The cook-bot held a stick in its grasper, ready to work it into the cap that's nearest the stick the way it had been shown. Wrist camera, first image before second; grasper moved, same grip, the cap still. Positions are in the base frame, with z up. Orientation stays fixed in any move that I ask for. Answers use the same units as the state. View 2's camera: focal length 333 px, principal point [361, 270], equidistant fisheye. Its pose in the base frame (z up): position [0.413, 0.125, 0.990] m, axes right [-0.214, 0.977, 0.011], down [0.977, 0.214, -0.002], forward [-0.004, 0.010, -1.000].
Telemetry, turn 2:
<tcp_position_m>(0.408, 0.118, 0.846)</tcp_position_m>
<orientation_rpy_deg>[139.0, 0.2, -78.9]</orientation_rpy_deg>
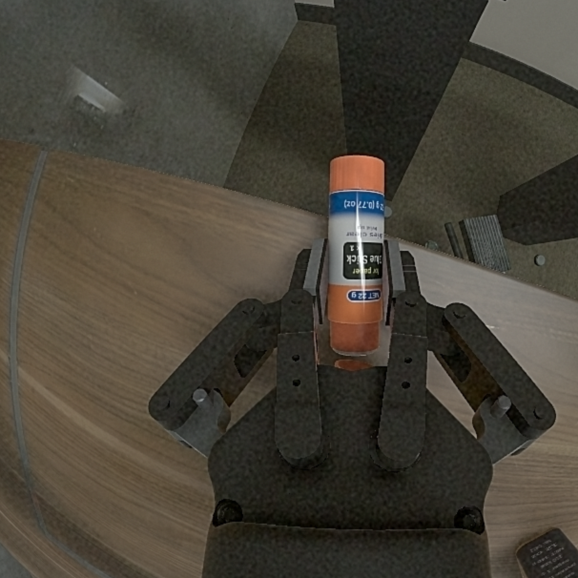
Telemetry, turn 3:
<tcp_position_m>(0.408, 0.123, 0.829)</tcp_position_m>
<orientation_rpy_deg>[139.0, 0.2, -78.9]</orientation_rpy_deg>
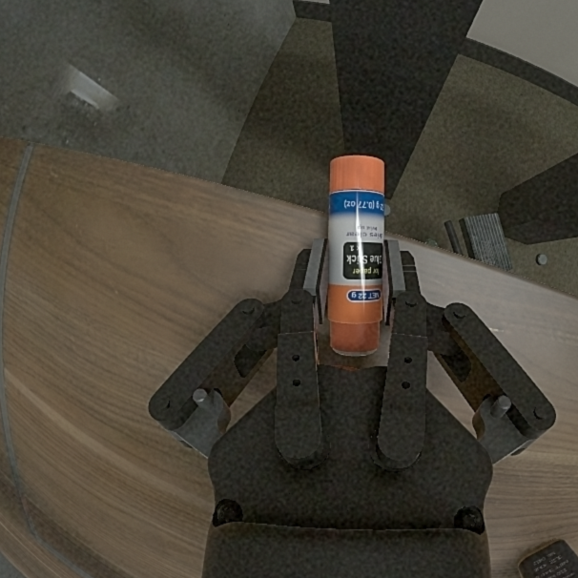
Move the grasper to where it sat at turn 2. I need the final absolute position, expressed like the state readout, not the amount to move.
(0.408, 0.118, 0.846)

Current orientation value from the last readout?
[139.0, 0.2, -78.9]
